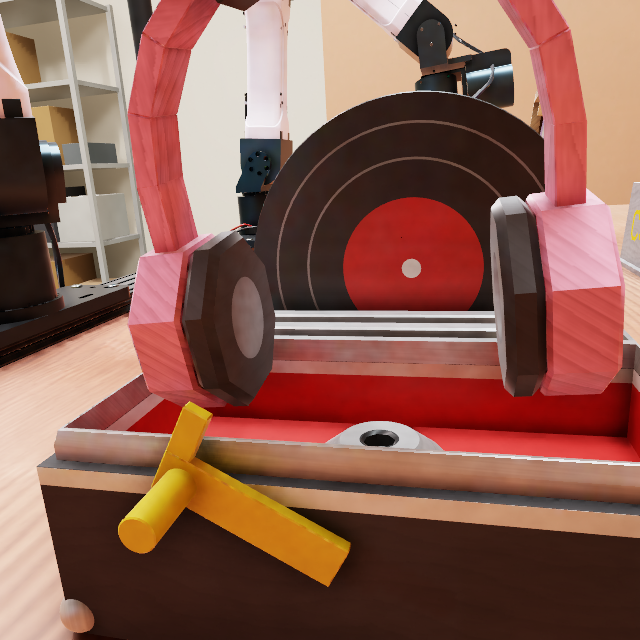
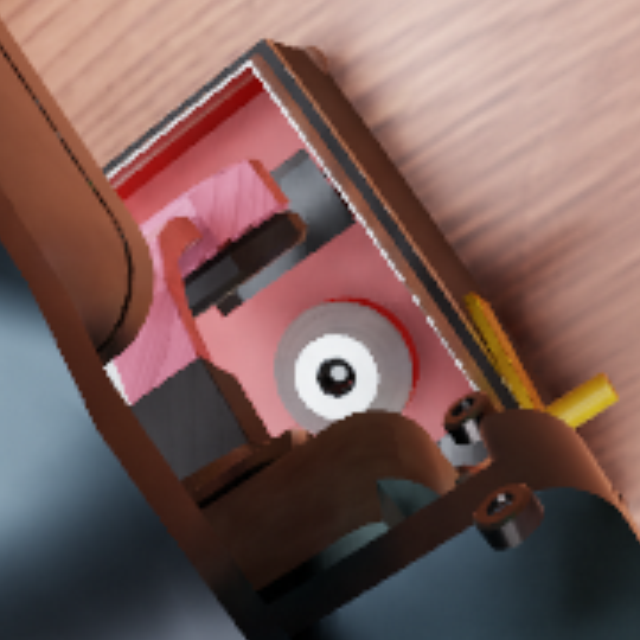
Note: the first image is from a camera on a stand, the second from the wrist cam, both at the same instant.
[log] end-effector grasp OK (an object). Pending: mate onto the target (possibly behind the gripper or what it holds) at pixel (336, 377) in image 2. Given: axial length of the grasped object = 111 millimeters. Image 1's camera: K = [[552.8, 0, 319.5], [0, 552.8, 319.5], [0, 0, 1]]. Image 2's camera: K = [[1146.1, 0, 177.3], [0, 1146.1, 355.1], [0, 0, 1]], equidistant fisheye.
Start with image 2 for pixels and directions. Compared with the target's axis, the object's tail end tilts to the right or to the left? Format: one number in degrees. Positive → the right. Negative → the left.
8.9

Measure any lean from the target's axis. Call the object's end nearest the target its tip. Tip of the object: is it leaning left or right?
Left.

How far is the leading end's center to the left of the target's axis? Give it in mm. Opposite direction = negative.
0

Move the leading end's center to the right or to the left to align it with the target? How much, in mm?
0 mm

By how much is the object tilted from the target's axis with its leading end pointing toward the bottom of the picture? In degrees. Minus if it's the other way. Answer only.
0.9

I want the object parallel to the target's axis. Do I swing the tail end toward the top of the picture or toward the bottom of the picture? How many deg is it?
down, 0.9°

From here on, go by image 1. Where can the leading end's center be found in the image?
(376, 383)

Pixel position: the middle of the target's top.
(379, 438)

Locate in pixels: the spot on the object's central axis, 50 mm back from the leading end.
(349, 198)

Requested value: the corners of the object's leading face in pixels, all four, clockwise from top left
(209, 374), (586, 354), (607, 397), (179, 411)

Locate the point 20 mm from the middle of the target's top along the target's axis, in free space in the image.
(377, 370)

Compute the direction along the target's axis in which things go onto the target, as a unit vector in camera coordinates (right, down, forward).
[0.06, 0.96, 0.26]

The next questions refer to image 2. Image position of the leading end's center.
(321, 389)

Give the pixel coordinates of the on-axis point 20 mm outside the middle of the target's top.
(316, 392)

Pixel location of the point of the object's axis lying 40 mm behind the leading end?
(303, 425)

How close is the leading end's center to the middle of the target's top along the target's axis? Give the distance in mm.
16 mm

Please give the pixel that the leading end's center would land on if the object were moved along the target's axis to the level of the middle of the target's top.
(337, 376)

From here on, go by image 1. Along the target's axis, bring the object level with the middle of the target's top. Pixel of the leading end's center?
(378, 439)
